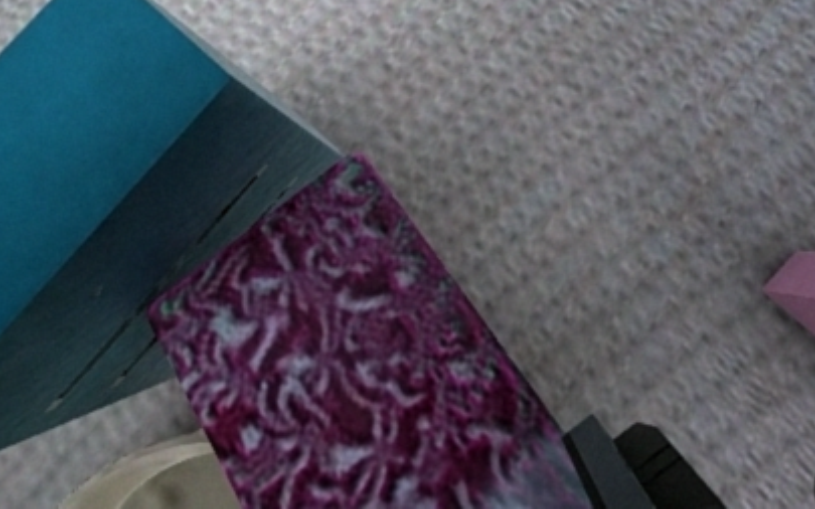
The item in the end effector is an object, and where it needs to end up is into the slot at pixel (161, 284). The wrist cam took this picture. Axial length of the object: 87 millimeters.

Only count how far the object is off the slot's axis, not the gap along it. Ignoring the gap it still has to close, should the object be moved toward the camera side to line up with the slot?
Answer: No
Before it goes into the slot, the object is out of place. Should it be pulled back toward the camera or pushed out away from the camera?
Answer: Pushed out
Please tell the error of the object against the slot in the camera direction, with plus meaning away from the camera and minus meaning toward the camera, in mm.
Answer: -3 mm
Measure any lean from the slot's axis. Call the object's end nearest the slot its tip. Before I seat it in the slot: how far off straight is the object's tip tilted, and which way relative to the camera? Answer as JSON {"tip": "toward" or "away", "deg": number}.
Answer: {"tip": "away", "deg": 2}
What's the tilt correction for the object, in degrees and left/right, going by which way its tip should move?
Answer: 14° left
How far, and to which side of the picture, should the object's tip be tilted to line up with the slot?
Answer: 14° to the left
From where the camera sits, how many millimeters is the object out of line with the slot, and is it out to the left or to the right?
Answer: 20 mm, to the right
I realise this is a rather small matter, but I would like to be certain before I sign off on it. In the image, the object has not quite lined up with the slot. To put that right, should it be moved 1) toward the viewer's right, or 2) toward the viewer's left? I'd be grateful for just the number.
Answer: 2
